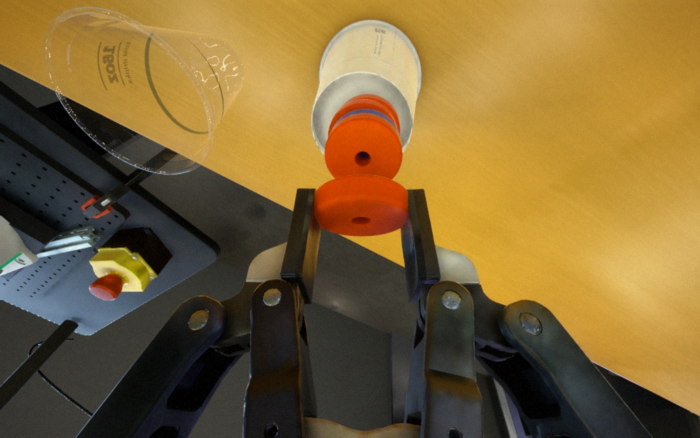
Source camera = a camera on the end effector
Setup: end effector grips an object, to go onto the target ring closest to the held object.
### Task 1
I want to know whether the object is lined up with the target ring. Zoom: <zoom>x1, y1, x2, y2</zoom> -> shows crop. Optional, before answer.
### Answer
<zoom>250, 50, 470, 270</zoom>
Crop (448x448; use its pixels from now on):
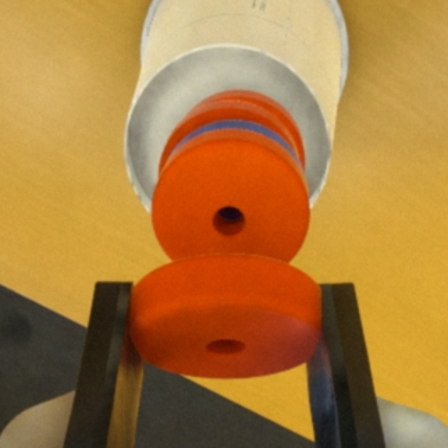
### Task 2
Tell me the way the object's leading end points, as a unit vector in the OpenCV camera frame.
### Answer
[0.02, -0.92, 0.40]
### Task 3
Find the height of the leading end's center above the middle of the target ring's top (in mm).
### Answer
29.8 mm
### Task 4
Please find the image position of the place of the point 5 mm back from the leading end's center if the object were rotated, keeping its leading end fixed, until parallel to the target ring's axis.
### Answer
x=224, y=316
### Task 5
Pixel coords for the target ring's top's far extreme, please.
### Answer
x=220, y=288
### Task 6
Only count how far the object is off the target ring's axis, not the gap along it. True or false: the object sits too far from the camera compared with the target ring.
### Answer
True
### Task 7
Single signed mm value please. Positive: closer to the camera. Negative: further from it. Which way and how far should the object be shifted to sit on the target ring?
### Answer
1.7
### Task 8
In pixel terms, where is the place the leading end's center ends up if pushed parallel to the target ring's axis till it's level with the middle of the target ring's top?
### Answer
x=234, y=229
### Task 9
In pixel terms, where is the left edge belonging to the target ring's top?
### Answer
x=149, y=212
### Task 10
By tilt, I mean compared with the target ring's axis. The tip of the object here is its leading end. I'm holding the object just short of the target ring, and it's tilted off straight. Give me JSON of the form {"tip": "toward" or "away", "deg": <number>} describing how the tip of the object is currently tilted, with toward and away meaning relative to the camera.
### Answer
{"tip": "toward", "deg": 27}
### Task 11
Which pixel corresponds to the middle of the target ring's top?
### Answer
x=228, y=221
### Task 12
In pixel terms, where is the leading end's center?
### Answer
x=226, y=301
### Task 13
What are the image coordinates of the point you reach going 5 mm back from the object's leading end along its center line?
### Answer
x=226, y=324
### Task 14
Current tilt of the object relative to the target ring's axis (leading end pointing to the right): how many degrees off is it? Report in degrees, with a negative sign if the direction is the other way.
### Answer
-6
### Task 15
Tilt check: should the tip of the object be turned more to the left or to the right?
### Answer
right
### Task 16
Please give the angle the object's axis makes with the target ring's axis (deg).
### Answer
28°
